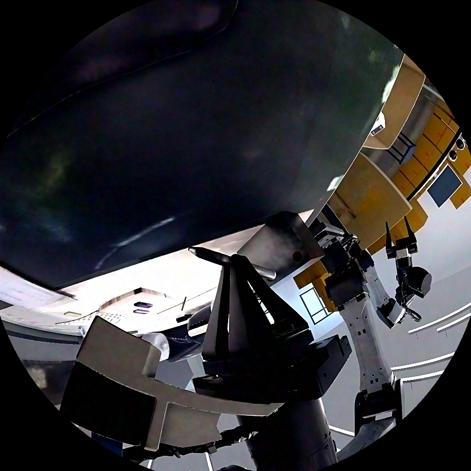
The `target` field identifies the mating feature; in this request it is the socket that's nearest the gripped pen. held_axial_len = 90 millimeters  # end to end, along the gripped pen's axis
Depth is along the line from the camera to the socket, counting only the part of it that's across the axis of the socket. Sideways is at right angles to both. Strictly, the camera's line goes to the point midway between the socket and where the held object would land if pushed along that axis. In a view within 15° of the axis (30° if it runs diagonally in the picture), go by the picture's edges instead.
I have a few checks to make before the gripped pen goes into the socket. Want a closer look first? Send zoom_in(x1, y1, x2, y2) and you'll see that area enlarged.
zoom_in(230, 220, 330, 320)
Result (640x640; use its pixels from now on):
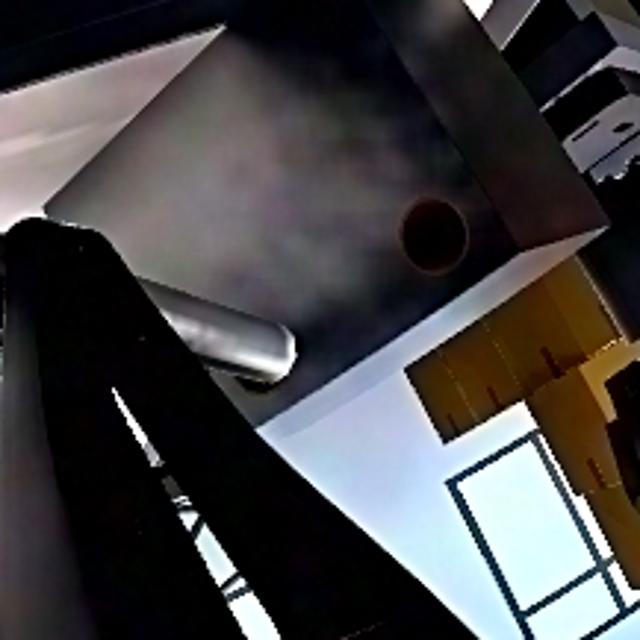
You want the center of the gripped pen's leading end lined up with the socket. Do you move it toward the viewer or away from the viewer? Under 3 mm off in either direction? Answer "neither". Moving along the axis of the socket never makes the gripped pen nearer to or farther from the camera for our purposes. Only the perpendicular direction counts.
Away
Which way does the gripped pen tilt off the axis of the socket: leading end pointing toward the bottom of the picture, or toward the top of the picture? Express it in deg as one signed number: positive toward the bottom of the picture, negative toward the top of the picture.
20.4
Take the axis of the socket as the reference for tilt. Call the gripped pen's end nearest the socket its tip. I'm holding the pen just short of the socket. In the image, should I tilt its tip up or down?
Up
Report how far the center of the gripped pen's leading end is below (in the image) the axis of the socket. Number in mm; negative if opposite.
-1
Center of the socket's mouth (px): (257, 361)
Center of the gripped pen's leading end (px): (271, 353)
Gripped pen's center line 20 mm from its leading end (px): (185, 328)
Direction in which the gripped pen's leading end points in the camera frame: [0.76, 0.34, 0.55]
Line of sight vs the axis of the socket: 38.1°
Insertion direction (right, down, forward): [0.74, 0.00, 0.67]
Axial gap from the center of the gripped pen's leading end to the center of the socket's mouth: 5 mm
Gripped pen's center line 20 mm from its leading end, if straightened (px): (189, 377)
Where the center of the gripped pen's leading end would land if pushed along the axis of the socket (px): (291, 348)
